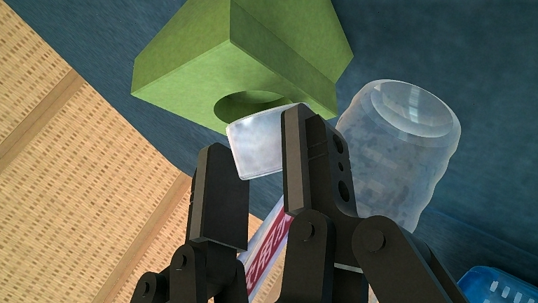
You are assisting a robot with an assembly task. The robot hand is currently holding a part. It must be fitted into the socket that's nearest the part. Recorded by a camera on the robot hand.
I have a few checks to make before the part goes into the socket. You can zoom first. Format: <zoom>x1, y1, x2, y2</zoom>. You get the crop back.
<zoom>150, 30, 330, 210</zoom>
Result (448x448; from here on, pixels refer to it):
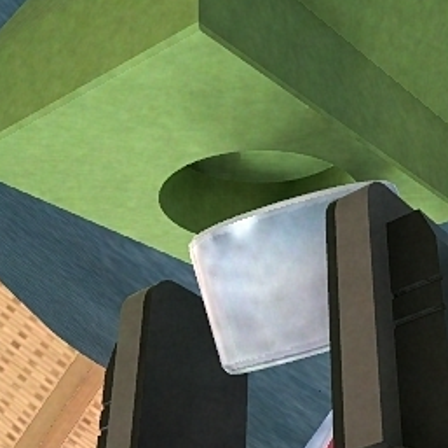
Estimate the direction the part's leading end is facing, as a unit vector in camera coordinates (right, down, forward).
[-0.28, -0.96, 0.02]
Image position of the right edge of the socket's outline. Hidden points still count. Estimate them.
[361, 200]
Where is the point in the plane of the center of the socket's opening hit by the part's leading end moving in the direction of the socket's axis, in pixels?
[289, 160]
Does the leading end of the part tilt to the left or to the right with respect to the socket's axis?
left
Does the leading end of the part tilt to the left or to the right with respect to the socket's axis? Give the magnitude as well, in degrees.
15° left
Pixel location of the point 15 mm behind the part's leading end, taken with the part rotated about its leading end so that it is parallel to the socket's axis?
[292, 302]
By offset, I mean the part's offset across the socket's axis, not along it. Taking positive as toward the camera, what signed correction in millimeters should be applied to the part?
-13.9 mm
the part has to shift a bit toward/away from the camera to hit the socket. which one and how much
away, 13.9 mm
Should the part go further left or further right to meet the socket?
left
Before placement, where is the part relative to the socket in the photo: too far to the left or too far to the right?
It's too far to the right.
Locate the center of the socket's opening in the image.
[260, 202]
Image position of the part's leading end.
[290, 211]
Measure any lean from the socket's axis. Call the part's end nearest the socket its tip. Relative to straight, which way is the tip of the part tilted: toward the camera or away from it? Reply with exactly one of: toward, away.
toward
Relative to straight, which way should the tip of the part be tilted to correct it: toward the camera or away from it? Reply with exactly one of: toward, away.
away
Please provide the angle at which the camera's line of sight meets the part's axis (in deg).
84
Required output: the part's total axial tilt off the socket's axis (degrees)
25
